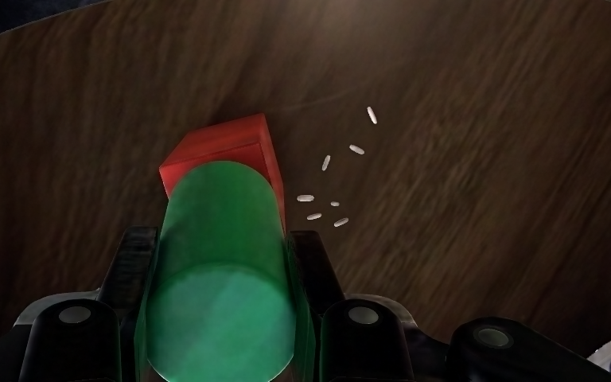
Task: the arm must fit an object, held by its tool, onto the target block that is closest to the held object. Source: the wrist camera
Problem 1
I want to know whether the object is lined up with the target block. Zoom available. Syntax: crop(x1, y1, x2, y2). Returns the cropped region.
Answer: crop(0, 10, 360, 370)
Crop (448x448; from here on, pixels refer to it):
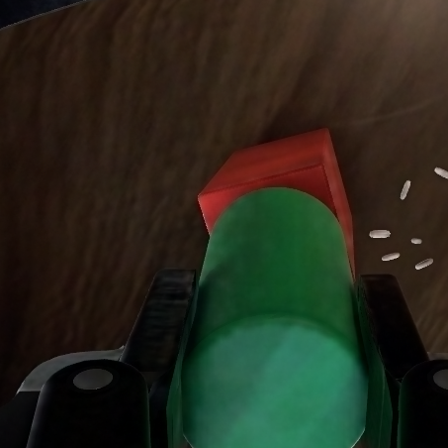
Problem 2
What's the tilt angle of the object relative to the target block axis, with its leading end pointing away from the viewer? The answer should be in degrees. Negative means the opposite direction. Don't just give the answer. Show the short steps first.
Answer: Leading end at (277, 248)
50 mm back along its center line: (276, 372)
If it were straight, that would be at (252, 339)
The difference has a component of 27.4 px away from the viewer
At about 6.0 px/mm, that's 27.4 / 6.0 = 4.6 mm
Its rear end leans asin(4.6 / 50) = 5° that way, so its leading end points toward the viewer
Answer: -5
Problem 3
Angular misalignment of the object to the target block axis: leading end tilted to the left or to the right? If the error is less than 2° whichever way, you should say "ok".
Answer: left
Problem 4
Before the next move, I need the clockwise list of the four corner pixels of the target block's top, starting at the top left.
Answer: (195, 195), (323, 162), (356, 284), (233, 315)
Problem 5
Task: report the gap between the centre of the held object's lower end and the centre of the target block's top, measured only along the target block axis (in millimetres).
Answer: 5.8
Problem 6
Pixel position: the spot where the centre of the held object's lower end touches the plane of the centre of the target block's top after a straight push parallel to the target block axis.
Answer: (279, 241)
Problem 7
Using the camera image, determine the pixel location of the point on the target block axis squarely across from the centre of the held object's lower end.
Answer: (275, 248)
